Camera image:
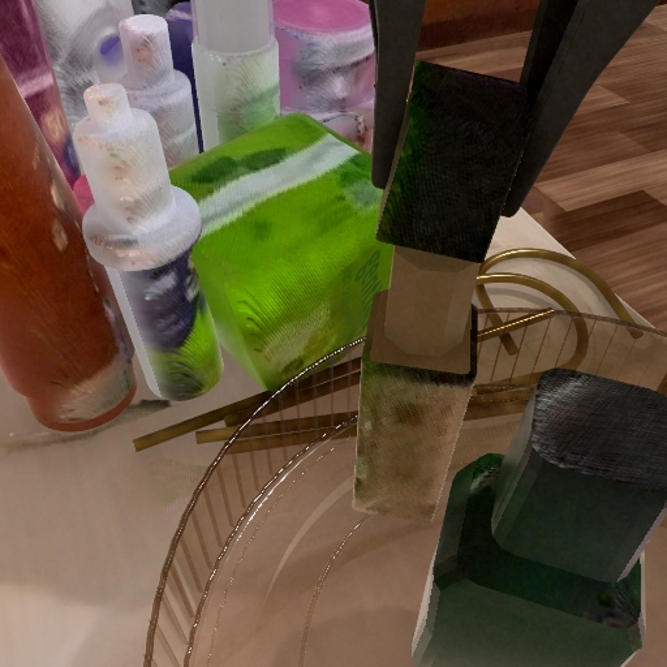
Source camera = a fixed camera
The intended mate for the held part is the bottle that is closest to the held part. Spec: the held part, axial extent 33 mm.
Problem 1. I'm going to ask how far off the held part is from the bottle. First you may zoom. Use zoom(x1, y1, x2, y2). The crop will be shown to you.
zoom(260, 30, 510, 280)
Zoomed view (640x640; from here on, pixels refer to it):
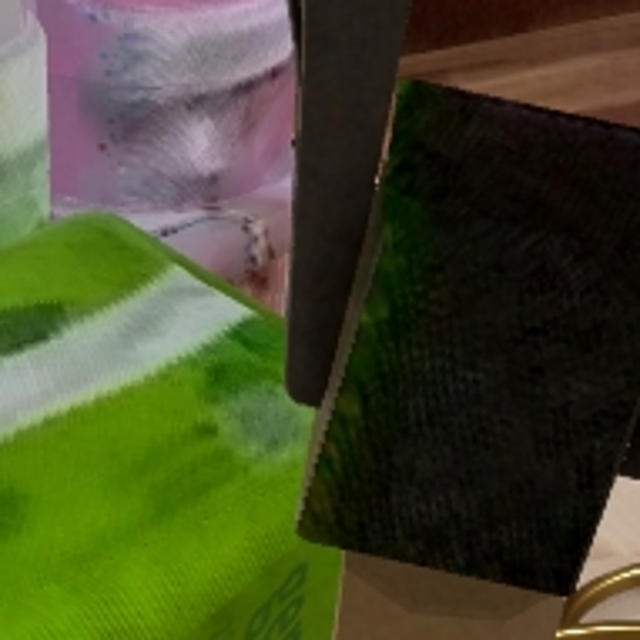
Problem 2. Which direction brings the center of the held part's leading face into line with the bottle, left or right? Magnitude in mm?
right, 2.5 mm
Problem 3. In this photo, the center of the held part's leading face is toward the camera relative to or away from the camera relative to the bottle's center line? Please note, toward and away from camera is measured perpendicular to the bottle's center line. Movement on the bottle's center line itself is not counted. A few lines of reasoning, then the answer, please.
Leading end at (441, 478), bottle at (454, 549)
Gap along the axis ≈ 3.7 mm
Pushed straight on, it lands at (436, 507)
Its miss has a component of 38.3 px away from the camera
Scale that way ≈ 5.73 px/mm
Offset = 38.3 / 5.73 = 6.7 mm
Final answer: away
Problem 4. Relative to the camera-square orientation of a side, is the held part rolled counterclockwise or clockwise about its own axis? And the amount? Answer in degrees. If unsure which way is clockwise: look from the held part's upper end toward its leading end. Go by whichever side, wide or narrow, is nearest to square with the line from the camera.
counterclockwise, 8°
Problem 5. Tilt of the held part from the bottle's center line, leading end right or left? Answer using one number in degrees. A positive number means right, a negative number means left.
-7
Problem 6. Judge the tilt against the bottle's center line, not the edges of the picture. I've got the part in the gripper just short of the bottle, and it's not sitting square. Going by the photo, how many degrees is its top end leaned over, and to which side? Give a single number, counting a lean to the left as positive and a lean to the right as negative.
-7°
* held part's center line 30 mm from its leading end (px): (529, 201)
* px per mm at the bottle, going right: 10.1
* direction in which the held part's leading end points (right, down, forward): [-0.15, 0.69, 0.70]
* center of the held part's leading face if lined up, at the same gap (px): (460, 519)
